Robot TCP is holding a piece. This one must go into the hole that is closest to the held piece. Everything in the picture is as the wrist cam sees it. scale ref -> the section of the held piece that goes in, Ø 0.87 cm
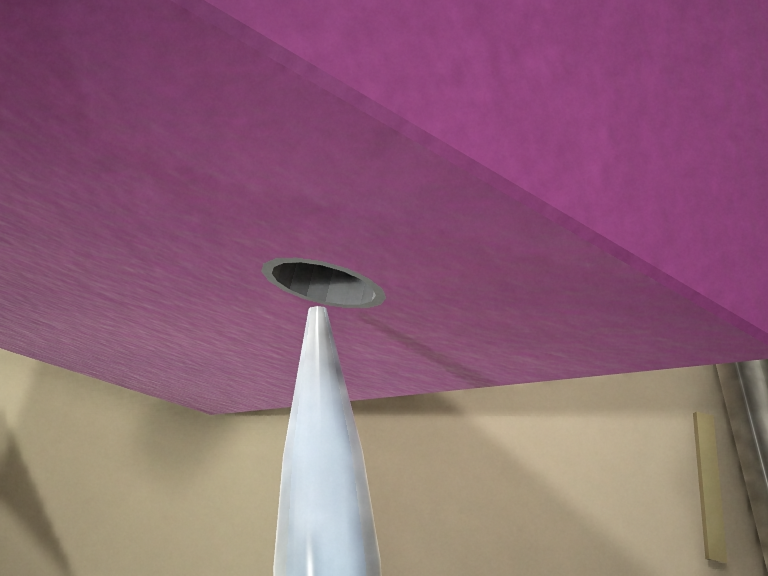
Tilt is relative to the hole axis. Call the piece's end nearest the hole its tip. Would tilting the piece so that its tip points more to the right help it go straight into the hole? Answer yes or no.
yes
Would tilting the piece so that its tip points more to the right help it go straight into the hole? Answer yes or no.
yes
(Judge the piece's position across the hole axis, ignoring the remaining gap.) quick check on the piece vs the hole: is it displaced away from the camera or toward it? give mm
away from the camera, 2 mm
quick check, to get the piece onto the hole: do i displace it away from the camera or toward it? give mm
toward the camera, 2 mm
